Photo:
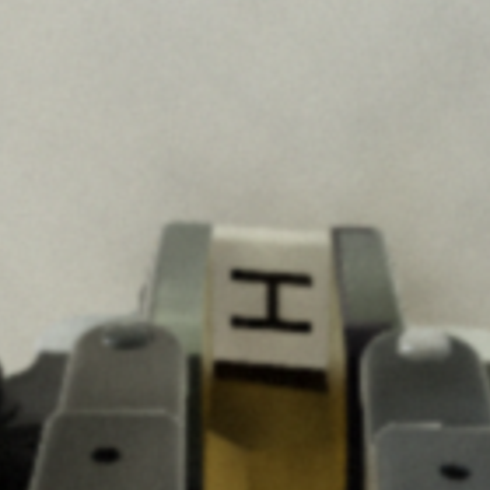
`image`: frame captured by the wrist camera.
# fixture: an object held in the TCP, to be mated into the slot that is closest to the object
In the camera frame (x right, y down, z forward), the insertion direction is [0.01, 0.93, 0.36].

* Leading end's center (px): [275, 359]
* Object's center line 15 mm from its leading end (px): [275, 260]
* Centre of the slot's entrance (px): [279, 372]
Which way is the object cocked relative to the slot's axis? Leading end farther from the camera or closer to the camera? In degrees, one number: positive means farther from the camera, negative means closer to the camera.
-1
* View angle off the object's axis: 62°
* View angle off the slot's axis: 61°
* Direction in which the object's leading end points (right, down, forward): [0.03, 0.94, 0.34]
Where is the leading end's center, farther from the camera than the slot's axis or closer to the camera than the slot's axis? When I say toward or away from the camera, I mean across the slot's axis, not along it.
Farther
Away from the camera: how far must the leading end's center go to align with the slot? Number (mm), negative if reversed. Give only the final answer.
-3.0
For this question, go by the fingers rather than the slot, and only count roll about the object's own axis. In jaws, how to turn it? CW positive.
-8°
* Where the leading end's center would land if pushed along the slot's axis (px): [275, 362]
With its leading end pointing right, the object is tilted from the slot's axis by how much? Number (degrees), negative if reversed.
1
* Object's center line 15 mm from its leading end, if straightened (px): [278, 261]
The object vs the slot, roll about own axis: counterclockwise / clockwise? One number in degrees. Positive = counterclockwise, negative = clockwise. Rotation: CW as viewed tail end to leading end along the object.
3
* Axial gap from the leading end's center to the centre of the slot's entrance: 0.5 mm
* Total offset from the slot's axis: 3.0 mm
